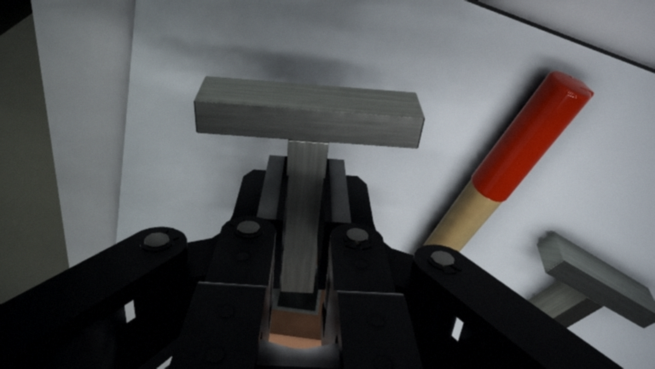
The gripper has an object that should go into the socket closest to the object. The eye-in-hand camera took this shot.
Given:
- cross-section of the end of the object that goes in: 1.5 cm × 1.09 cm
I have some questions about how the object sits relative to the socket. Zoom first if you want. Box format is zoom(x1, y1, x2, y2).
zoom(150, 130, 370, 350)
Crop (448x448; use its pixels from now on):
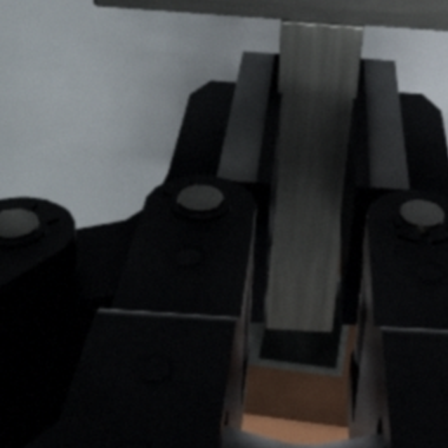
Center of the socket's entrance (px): (300, 318)
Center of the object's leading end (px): (301, 298)
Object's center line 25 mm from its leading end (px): (309, 187)
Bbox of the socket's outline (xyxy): [248, 272, 348, 368]
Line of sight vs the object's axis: 43 degrees
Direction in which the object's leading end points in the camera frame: [-0.09, 0.80, 0.59]
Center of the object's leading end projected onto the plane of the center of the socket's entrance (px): (299, 319)
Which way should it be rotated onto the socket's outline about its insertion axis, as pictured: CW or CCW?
CW
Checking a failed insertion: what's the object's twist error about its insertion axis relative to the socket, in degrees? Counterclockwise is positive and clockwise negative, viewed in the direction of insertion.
6°
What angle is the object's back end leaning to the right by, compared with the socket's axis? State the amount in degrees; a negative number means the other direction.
1
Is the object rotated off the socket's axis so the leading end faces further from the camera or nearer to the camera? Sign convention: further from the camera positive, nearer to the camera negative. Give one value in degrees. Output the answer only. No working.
-3
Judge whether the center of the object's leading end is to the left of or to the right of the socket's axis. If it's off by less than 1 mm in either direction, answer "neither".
neither
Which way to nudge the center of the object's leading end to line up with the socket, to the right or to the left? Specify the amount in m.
Right, 0.0001 m
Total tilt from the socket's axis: 3 degrees
